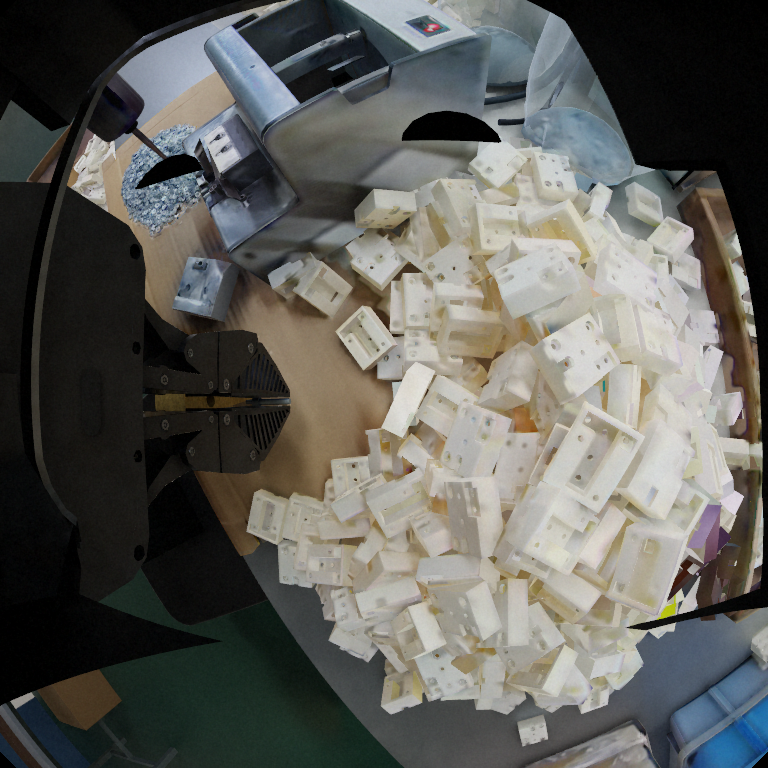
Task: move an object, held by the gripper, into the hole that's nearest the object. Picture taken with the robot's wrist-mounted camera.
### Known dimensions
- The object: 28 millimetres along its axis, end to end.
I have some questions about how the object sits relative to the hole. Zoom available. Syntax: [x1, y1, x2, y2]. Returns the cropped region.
[190, 350, 300, 460]
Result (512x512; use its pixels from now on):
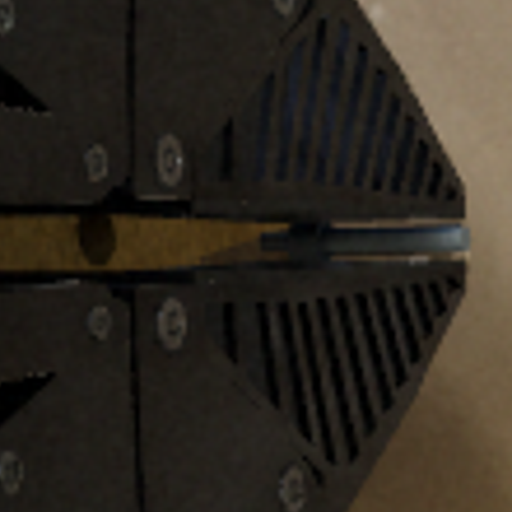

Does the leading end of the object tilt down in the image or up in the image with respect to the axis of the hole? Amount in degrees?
Up, 6 deg

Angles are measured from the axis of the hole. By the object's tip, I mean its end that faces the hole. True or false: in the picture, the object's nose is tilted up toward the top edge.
True
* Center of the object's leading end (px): (264, 241)
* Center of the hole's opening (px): (96, 234)
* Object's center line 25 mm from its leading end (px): (442, 240)
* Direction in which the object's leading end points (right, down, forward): [-0.99, 0.02, 0.13]
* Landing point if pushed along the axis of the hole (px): (105, 262)
